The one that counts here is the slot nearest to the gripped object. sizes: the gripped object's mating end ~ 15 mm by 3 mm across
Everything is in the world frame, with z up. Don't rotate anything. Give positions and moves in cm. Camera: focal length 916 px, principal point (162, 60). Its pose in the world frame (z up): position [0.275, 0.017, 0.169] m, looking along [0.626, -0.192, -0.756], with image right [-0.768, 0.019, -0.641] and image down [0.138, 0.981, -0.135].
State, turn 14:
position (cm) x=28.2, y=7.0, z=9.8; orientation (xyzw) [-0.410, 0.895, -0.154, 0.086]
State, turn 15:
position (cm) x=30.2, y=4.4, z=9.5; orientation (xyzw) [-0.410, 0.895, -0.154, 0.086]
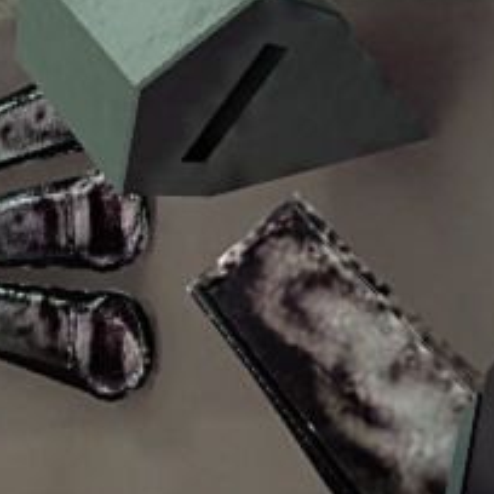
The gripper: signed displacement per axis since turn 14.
x=2.0, y=-2.6, z=-0.3
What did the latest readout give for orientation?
[-0.410, 0.895, -0.154, 0.086]
